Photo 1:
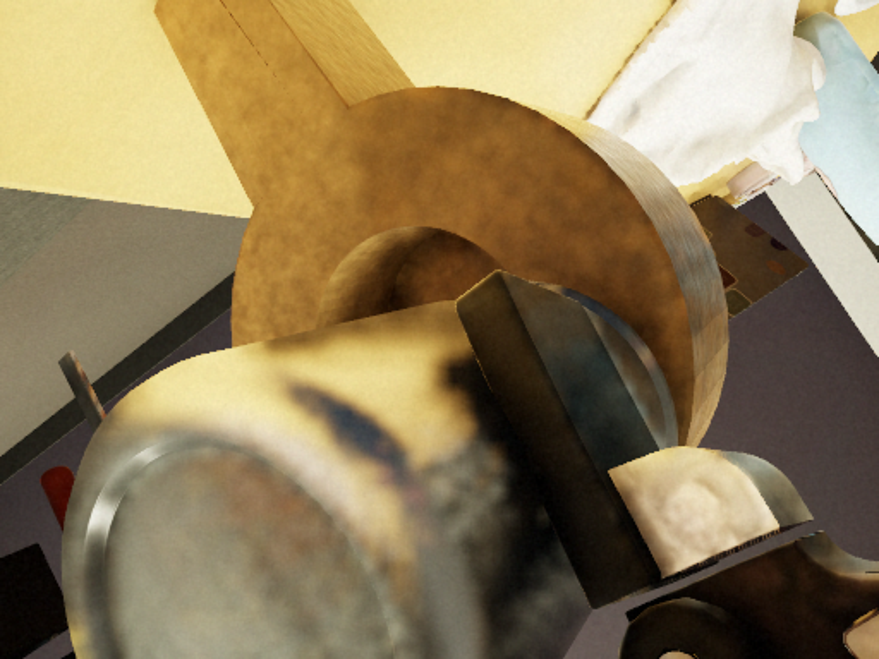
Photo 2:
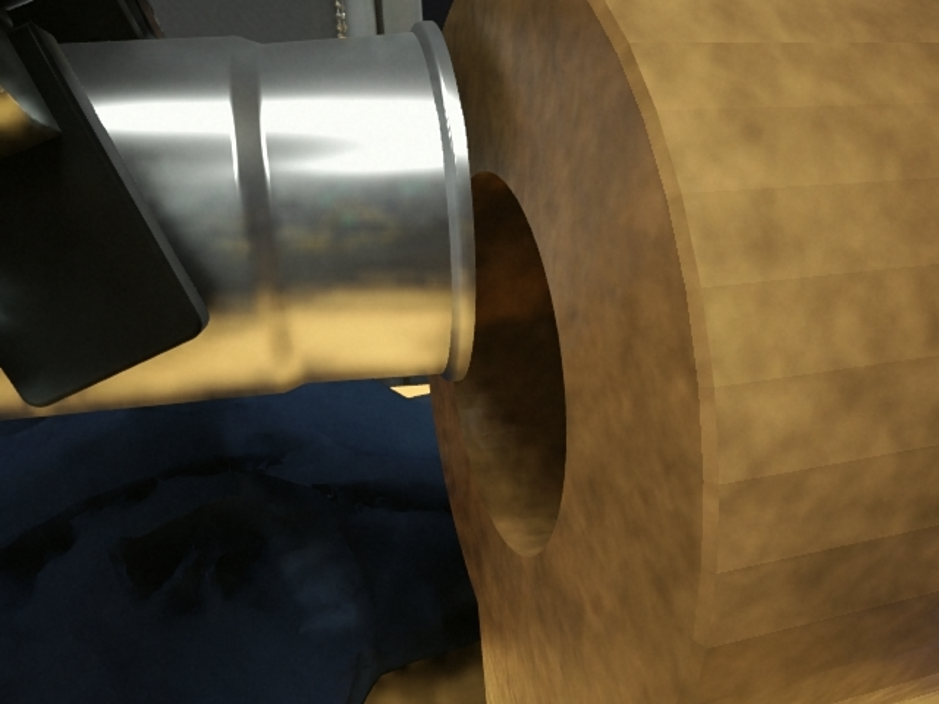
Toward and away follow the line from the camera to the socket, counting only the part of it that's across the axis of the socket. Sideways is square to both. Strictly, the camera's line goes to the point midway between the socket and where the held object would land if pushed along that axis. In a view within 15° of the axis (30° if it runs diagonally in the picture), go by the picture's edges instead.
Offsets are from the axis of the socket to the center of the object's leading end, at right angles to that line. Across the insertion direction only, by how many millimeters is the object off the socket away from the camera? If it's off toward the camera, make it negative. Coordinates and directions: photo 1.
-17.6 mm
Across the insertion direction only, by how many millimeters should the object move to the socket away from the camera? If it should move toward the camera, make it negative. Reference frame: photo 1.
+17.6 mm
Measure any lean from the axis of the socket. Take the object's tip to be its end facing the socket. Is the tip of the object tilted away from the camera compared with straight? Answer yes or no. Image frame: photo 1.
yes
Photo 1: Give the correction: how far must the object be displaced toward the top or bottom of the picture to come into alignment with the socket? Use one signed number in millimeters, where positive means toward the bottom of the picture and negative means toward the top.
-22.2 mm
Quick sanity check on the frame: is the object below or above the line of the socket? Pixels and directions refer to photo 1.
Below
